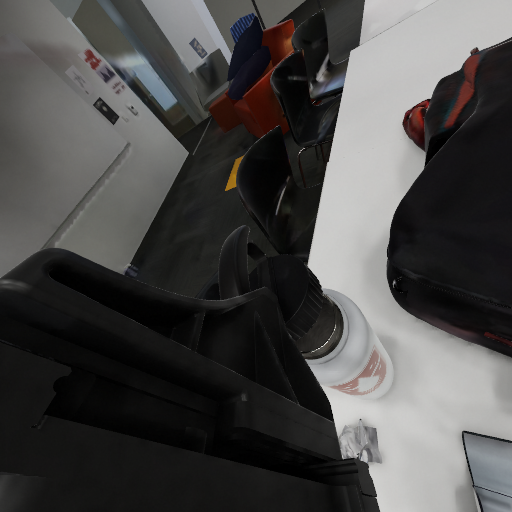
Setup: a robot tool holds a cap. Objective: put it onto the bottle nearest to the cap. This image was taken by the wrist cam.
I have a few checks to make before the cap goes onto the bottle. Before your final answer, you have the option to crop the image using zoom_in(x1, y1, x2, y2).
zoom_in(200, 220, 400, 420)
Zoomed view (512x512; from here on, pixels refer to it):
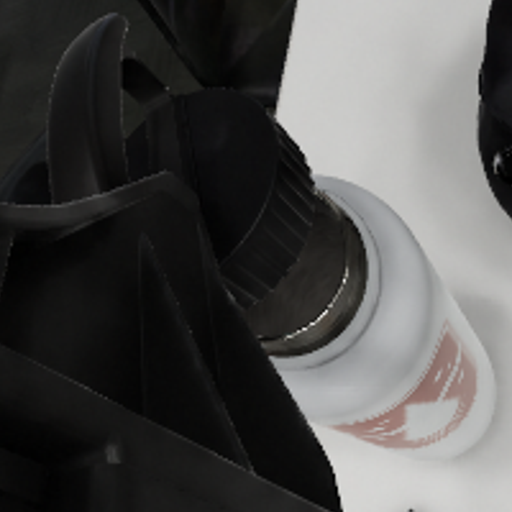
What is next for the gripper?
Tilt the cap's back end 7° right and 6° down in the image, pivoting on its leading end. Shift the cap 4.6 mm right and 4.8 mm down in the image. Then guide it straight on.
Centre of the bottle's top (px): (264, 253)
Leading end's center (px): (217, 215)
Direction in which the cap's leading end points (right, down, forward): [0.62, 0.56, 0.54]
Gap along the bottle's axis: 27.0 mm
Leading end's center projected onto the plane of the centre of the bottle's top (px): (250, 243)
